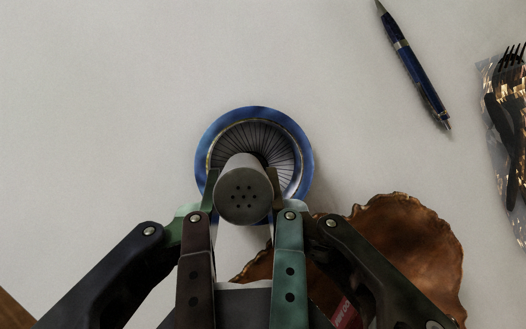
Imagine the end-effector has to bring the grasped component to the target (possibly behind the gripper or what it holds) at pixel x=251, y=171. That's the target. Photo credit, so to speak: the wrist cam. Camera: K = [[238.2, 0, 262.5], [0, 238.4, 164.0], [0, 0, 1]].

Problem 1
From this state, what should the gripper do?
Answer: Tilt the grasped component's rear end 3 deg to the right and 2 deg toward the top of the picture, pivoting on its leading end. Shift the grasped component 7 mm to the right. Then slide it straight on.

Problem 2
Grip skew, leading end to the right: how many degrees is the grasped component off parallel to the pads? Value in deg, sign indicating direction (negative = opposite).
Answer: -1

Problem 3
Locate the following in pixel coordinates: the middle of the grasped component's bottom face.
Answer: x=243, y=171

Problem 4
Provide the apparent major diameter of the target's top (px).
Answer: 35 px

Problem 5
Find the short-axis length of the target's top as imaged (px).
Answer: 34 px

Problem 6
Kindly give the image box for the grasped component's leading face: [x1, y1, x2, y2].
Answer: [224, 152, 262, 189]

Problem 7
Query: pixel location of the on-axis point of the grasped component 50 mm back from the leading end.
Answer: x=243, y=184

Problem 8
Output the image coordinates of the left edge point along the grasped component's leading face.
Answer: x=224, y=171

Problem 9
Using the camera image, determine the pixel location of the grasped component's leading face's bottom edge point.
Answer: x=243, y=189

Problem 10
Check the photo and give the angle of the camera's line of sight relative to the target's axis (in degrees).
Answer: 9 deg

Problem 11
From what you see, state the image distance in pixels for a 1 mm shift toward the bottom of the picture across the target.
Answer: 1.2

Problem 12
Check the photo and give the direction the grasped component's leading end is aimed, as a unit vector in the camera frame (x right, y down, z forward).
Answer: [-0.08, -0.14, 0.99]

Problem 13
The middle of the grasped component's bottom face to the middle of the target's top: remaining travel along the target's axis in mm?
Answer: Unclear when looking along the axis: about 0 to 16 mm. A look from the side would help.

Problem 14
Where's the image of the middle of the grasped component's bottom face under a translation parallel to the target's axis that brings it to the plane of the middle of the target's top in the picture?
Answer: x=243, y=171
